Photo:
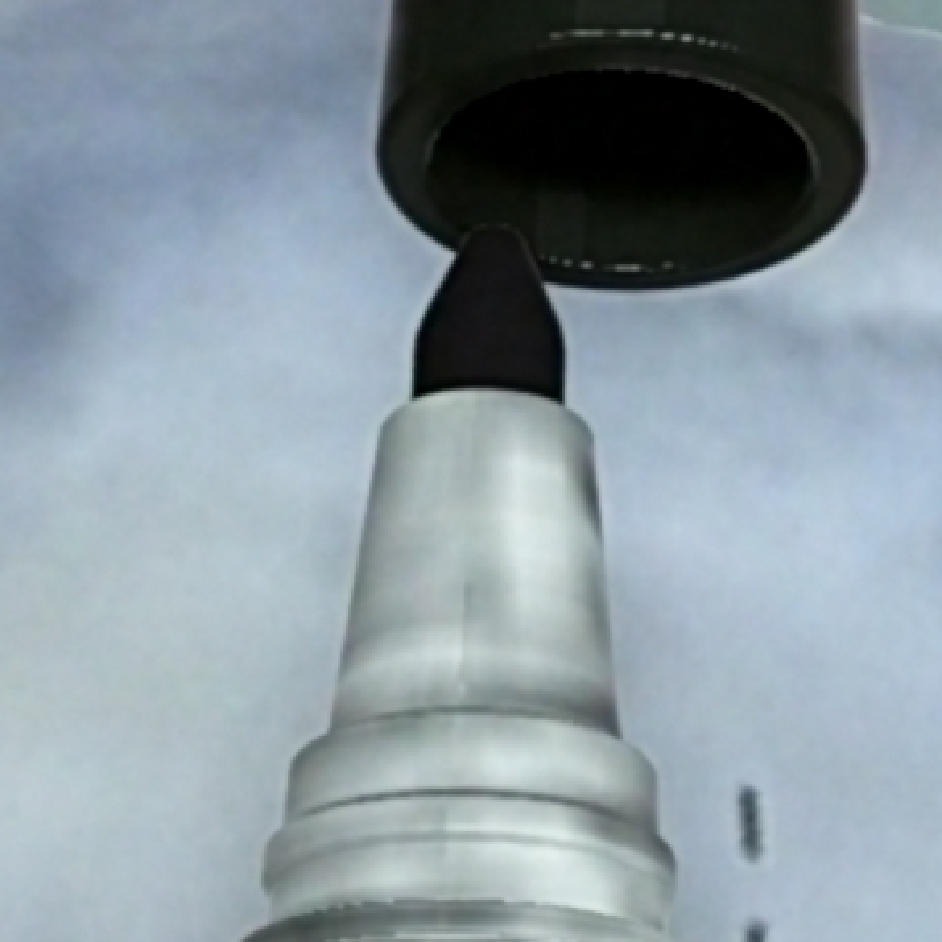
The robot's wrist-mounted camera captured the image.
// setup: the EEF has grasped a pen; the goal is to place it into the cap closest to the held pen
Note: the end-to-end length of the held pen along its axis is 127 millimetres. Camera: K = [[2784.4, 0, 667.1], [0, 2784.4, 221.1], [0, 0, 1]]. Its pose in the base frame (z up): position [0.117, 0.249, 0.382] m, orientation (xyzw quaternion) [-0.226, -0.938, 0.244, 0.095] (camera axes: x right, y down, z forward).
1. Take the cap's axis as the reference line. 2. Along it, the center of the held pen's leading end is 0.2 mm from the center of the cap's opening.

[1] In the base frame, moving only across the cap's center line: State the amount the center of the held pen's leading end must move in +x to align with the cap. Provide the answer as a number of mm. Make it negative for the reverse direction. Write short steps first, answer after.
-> Move right ≈ 4.2 mm, along [-0.88, 0.48, 0.01]
Move away from the camera ≈ -3.7 mm, along [-0.01, 0.01, -1.00]
x: 4.2 × -0.88 + -3.7 × -0.01 = -3.7 mm
=> -3.7
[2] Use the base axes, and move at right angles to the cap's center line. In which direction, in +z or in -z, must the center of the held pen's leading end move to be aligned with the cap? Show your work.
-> Move right ≈ 4.2 mm, along [-0.88, 0.48, 0.01]
Move away from the camera ≈ -3.7 mm, along [-0.01, 0.01, -1.00]
z: 4.2 × 0.01 + -3.7 × -1.0 = 3.7 mm
=> +z
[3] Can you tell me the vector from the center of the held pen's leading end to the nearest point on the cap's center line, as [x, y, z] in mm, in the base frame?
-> [-3.6, 2.0, 3.8]
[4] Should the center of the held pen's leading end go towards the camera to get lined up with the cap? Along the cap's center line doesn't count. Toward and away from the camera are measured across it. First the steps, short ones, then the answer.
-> Leading end at [494, 233], cap at [621, 177]
Gap along the axis ≈ 0.2 mm
Pushed straight in, it lands at [494, 228]
Its miss has a component of 56.1 px away from the camera
Scale that way ≈ 15.01 px/mm
Offset = 56.1 / 15.01 = 3.7 mm
=> yes
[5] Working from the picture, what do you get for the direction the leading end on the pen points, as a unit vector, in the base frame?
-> [-0.47, -0.88, 0.01]
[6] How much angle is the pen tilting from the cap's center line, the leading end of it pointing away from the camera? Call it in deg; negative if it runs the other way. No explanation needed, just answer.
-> -1
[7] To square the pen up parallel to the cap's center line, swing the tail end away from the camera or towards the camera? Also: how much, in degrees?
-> towards, 1°
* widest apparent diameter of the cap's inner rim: 383 px
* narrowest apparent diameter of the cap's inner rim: 196 px
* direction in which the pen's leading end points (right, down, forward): [0.00, -0.87, 0.49]
